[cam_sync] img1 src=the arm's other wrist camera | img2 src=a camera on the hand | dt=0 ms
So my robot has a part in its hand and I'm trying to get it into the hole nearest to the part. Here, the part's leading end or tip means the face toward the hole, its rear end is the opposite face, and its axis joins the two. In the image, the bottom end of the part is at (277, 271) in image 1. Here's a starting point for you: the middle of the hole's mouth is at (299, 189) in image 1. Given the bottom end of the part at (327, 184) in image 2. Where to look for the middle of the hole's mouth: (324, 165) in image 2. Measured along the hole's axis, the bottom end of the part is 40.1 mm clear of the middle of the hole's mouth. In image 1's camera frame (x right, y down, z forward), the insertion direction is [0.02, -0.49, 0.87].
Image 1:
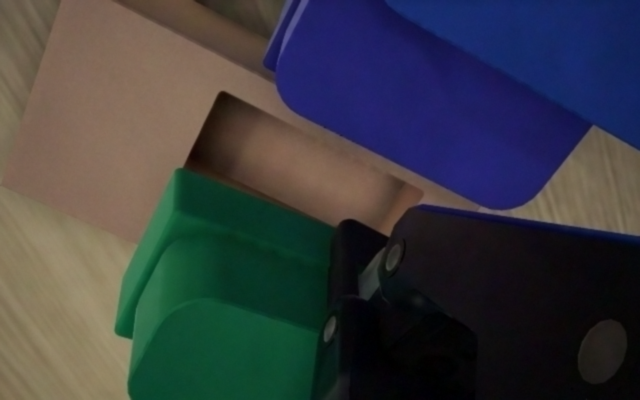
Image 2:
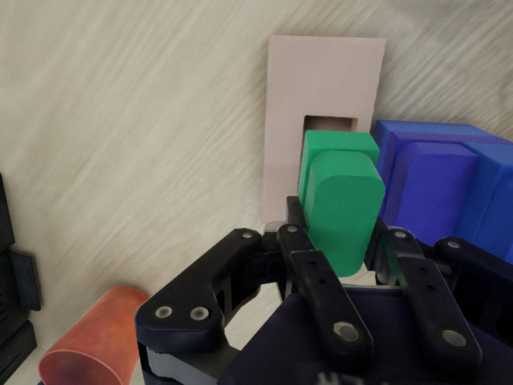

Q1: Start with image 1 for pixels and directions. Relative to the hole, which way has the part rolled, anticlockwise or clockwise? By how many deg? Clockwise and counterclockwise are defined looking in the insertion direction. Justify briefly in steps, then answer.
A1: Across its leading end, its midline runs from (147, 225) to (389, 309)
Matched to the hole, that would run from (146, 227) to (390, 308)
So it's rolled about 1° clockwise
=> 1° clockwise
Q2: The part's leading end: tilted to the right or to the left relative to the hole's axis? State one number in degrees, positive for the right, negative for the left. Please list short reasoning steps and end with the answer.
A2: Leading end at (277, 271)
30 mm back along its center line: (295, 362)
If it were straight, that would be at (265, 363)
The difference has a component of 29.8 px to the right
At about 5.22 px/mm, that's 29.8 / 5.22 = 5.7 mm
Its rear end leans asin(5.7 / 30) = 11° that way, so its leading end points to the left
=> -11
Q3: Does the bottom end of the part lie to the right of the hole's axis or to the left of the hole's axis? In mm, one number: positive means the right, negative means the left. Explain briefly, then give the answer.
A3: Leading end at (277, 271), hole at (299, 189)
Gap along the axis ≈ 40.1 mm
Pushed straight in, it lands at (288, 188)
Its miss has a component of 11.2 px to the left
Scale that way ≈ 3.51 px/mm
Offset = 11.2 / 3.51 = 3.2 mm
=> -3.2
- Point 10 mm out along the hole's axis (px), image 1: (298, 206)
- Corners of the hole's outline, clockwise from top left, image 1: (220, 89), (426, 192), (368, 274), (173, 186)
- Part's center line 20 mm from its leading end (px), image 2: (333, 206)
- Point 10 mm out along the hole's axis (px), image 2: (325, 170)
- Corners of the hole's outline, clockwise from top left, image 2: (304, 114), (358, 117), (343, 209), (295, 206)
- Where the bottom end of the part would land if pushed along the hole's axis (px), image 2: (323, 160)
